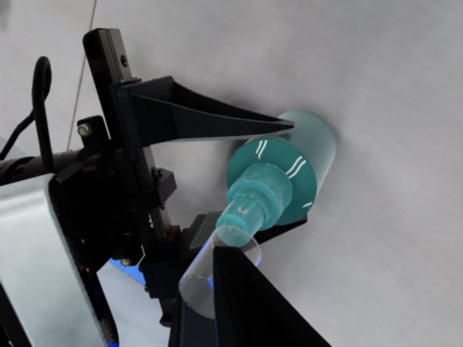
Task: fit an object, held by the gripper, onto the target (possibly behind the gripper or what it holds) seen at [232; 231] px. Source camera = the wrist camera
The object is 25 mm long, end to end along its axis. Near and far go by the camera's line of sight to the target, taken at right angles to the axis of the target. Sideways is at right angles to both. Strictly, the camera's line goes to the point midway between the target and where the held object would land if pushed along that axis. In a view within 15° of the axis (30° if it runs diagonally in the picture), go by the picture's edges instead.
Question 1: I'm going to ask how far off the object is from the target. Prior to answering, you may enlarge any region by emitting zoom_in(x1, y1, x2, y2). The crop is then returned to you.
zoom_in(160, 180, 300, 320)
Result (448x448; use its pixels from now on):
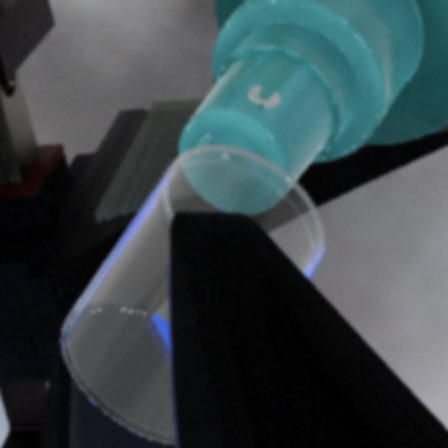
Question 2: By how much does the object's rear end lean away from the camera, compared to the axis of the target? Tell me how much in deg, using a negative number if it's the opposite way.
8
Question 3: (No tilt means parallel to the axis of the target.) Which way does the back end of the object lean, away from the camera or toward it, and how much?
Away from the camera, 8 degrees.
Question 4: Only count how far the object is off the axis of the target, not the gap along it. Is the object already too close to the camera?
No
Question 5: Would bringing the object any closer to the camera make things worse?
No
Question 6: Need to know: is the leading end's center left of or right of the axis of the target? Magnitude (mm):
5 mm right
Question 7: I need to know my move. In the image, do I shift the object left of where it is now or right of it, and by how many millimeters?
Left of it, 5 mm
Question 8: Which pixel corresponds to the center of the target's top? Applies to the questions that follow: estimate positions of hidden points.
[231, 164]
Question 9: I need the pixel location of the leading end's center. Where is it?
[242, 216]
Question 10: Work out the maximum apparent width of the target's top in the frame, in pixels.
122
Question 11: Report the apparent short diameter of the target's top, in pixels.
94
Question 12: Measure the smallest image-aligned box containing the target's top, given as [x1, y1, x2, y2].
[176, 110, 287, 217]
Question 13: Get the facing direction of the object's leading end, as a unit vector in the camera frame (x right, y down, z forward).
[0.41, -0.49, 0.77]
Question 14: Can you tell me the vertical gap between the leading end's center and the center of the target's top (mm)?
4
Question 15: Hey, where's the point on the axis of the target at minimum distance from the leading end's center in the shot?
[216, 184]
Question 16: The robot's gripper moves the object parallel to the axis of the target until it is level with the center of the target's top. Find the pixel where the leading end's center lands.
[256, 196]
